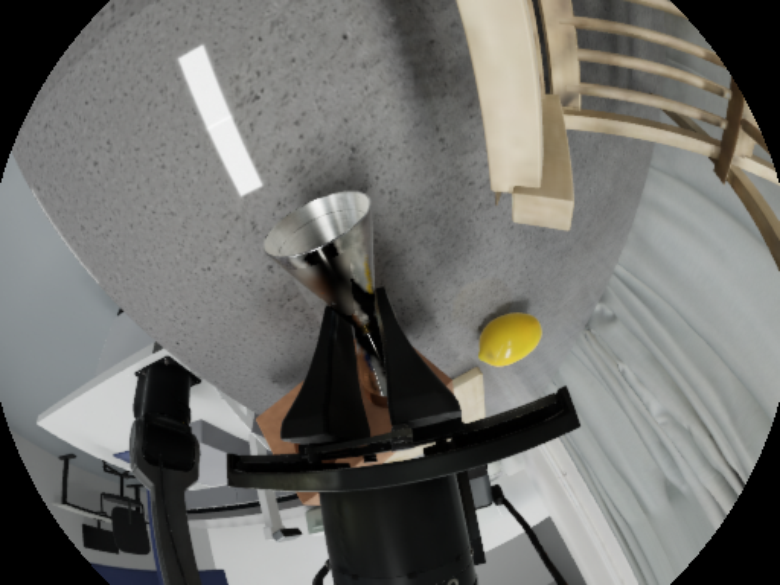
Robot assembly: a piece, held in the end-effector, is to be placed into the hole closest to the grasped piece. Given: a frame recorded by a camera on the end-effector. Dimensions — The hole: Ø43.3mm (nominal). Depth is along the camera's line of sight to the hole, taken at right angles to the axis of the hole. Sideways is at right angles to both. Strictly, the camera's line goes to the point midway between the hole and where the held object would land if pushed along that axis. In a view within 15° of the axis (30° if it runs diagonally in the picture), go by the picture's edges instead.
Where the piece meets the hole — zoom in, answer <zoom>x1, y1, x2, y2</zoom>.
<zoom>240, 130, 550, 440</zoom>
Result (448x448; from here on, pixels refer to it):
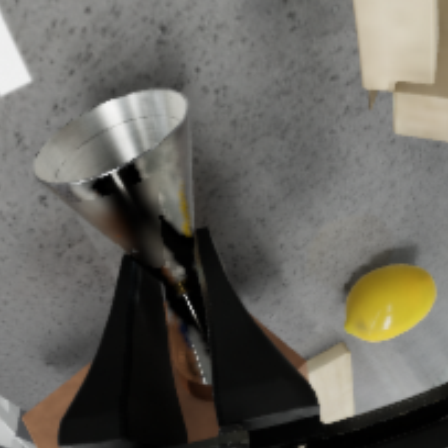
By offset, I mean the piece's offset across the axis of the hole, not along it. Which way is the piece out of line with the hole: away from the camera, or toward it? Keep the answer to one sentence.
It is out of line toward the camera.
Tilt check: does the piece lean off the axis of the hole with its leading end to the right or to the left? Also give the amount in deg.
0°
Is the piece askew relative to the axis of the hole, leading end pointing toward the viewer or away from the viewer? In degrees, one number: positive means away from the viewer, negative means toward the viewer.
-5
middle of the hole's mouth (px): (215, 363)
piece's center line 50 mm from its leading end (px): (180, 277)
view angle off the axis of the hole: 26°
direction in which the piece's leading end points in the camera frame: [0.26, 0.70, 0.67]
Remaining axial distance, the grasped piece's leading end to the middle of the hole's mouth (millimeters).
Can't tell exactly at this size: roughly 18 to 41 mm. A closer look would settle it.
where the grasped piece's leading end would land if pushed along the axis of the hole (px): (229, 370)
